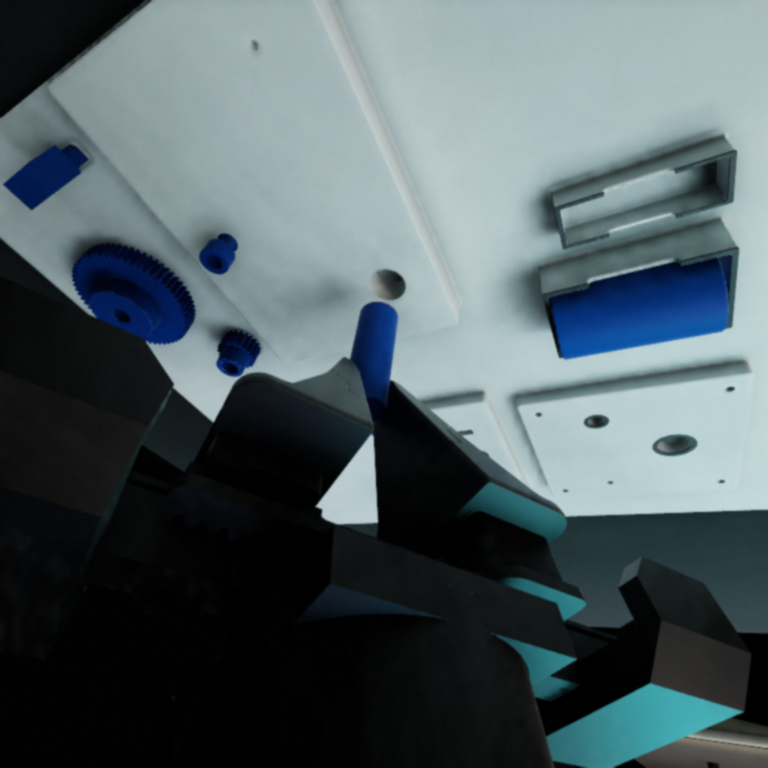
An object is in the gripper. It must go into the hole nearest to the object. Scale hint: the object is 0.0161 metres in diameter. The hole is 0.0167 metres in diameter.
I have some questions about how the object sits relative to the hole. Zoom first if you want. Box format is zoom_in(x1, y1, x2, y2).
zoom_in(280, 240, 470, 430)
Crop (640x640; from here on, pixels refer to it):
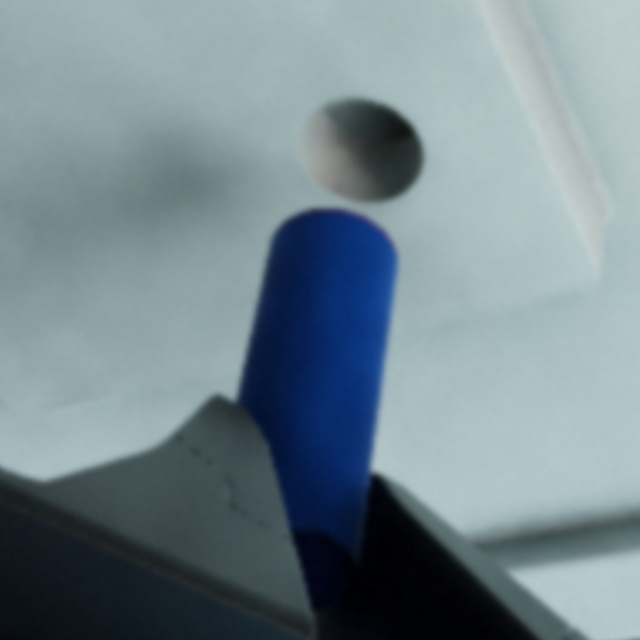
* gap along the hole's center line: 21 mm
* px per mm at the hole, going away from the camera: 6.0
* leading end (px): (334, 256)

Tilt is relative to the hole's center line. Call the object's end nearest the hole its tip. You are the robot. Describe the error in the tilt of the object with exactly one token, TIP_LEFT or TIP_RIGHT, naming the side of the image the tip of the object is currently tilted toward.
TIP_LEFT

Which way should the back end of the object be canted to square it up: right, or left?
It should be canted left.

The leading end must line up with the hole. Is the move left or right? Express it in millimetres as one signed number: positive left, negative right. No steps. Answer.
0
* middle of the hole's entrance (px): (359, 152)
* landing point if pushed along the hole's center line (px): (362, 151)
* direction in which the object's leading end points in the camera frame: [0.11, -0.76, 0.64]
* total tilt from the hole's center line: 3.6 degrees
